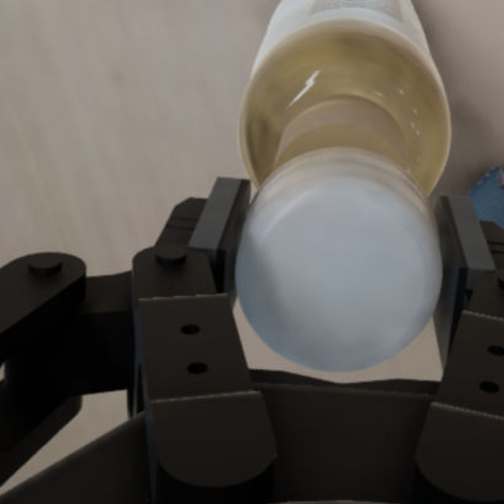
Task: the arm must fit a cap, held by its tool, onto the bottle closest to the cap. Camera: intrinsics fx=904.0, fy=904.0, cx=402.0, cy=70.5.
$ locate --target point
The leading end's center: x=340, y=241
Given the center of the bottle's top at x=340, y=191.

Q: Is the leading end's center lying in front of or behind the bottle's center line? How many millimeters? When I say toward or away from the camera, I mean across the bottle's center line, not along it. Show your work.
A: Leading end at x=340, y=241, bottle at x=340, y=191
Gap along the axis ≈ 34.7 mm
Pushed straight on, it lands at x=344, y=179
Its miss has a component of 12.0 px toward the viewer
Scale that way ≈ 3.76 px/mm
Offset = 12.0 / 3.76 = 3.2 mm
Final answer: 3.2 mm in front
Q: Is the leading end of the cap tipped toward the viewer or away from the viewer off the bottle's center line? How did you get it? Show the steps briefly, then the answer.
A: If it were straight, the cap would be seen about 26° from end-on
It's seen about 21° from end-on
Its tail end leans 26 - 21 = 5° toward the viewer, so its leading end points away from the viewer
Final answer: Away
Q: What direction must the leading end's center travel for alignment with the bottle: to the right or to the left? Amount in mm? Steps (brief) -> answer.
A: Leading end at x=340, y=241, bottle at x=340, y=191
Gap along the axis ≈ 34.7 mm
Pushed straight on, it lands at x=344, y=179
Its miss has a component of 3.4 px to the right
Scale that way ≈ 4.04 px/mm
Offset = 3.4 / 4.04 = 0.8 mm
Final answer: 0.8 mm left
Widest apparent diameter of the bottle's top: 142 px
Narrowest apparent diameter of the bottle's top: 131 px
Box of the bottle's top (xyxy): [269, 123, 411, 255]
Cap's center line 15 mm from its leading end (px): x=339, y=268
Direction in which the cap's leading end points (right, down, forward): [-0.05, -0.17, 0.98]
